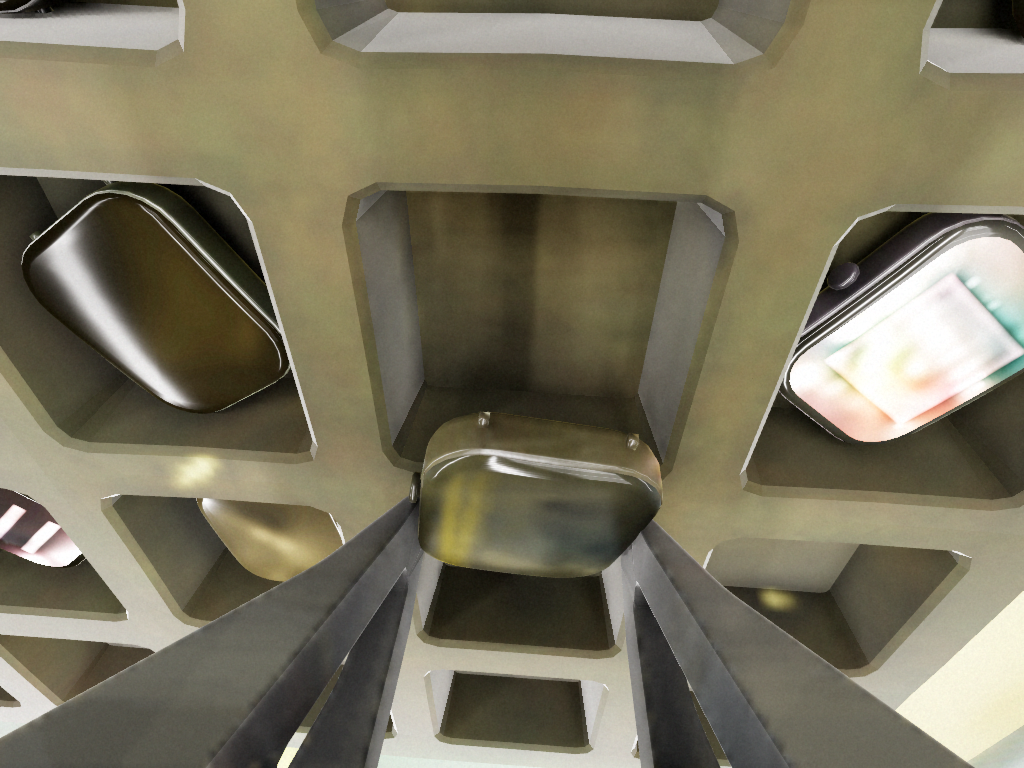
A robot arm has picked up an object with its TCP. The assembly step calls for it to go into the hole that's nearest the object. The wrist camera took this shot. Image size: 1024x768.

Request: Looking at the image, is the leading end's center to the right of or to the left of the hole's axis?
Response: Right
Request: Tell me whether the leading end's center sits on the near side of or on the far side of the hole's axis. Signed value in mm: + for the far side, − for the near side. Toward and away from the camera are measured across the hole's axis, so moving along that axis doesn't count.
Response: 21.9
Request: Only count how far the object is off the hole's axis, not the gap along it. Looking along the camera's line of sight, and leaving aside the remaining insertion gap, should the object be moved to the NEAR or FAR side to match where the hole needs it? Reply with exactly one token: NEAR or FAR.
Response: NEAR
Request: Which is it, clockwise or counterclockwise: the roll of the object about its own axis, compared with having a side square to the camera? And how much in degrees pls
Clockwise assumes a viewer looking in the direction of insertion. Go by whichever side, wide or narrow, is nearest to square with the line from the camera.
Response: Clockwise, 10 degrees
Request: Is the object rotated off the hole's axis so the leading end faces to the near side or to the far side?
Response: Near side
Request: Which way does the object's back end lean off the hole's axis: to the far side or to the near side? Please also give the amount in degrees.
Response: Far side, 13 degrees
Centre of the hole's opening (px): (530, 363)
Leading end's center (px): (530, 475)
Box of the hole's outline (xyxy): [335, 179, 751, 488]
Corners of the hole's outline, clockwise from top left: (335, 179), (751, 197), (663, 488), (387, 471)
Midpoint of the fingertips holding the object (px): (523, 525)
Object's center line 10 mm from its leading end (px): (528, 522)
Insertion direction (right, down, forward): [0.06, -0.63, 0.78]
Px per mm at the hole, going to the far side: 4.3
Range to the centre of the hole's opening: 10.2 cm
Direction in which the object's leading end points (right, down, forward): [0.06, -0.79, 0.61]
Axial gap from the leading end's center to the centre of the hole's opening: 7.9 mm
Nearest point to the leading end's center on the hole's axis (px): (529, 390)
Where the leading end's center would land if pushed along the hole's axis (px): (531, 446)
